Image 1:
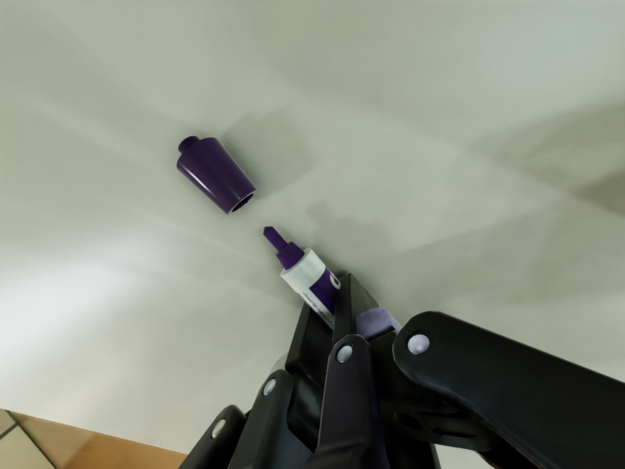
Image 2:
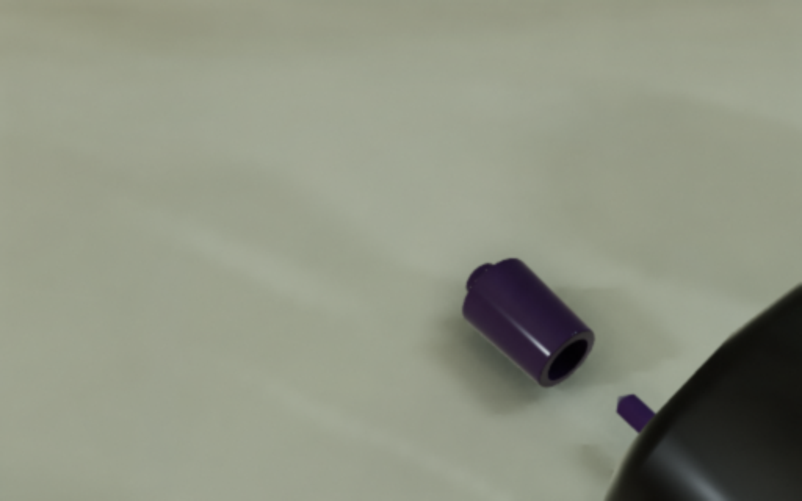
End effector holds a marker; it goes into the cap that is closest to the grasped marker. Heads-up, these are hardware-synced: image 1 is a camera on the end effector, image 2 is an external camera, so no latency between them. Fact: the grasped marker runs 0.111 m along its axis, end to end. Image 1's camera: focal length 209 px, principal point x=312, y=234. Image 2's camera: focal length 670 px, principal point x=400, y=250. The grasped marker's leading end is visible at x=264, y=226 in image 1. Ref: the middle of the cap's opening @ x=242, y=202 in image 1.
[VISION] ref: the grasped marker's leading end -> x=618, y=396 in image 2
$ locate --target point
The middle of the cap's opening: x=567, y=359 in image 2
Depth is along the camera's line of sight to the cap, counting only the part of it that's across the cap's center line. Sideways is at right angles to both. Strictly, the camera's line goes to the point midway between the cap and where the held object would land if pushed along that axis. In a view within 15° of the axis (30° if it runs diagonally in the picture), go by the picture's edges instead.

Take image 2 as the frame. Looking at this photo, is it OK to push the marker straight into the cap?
Yes. It's lined up and straight, so slide it straight in.
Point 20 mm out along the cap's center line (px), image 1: x=276, y=239
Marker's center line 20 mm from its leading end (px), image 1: x=296, y=262
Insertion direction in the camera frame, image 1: [-0.65, -0.74, -0.17]
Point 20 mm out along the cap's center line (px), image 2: x=642, y=429
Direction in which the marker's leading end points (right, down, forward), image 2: [-0.54, -0.56, 0.63]
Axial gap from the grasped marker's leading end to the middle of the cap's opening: 13 mm
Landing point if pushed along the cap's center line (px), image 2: x=571, y=353
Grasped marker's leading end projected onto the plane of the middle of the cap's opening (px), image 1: x=242, y=202

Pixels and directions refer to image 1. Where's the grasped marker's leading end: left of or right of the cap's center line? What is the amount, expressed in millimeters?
0 mm

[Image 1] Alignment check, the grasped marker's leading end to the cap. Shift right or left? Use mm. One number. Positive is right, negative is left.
0
